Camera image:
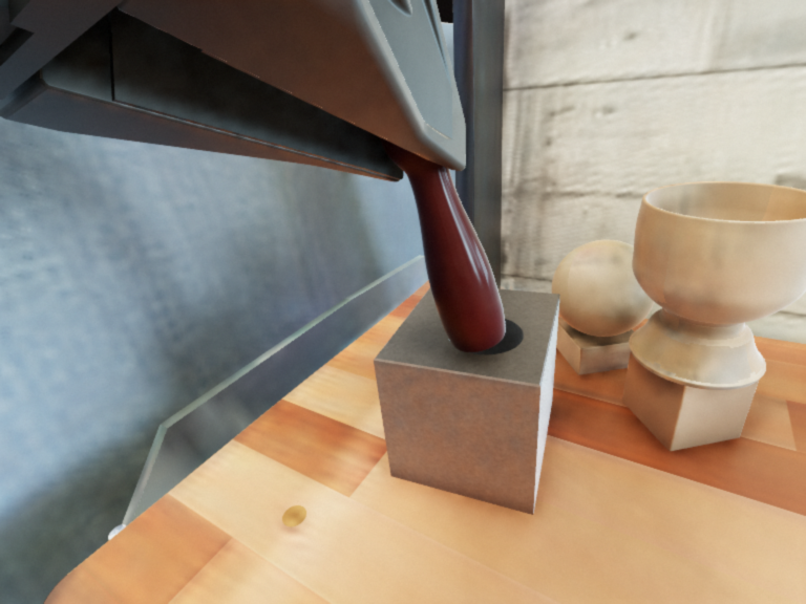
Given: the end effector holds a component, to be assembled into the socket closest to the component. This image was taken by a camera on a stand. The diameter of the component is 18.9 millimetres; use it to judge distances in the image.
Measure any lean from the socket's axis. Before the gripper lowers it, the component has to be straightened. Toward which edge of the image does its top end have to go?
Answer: Right
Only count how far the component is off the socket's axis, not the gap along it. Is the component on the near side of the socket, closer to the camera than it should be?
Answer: Yes
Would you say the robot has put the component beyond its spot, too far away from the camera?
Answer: No
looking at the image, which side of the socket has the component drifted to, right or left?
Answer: left
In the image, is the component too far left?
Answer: Yes
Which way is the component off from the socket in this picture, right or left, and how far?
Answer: Left, 2.1 mm
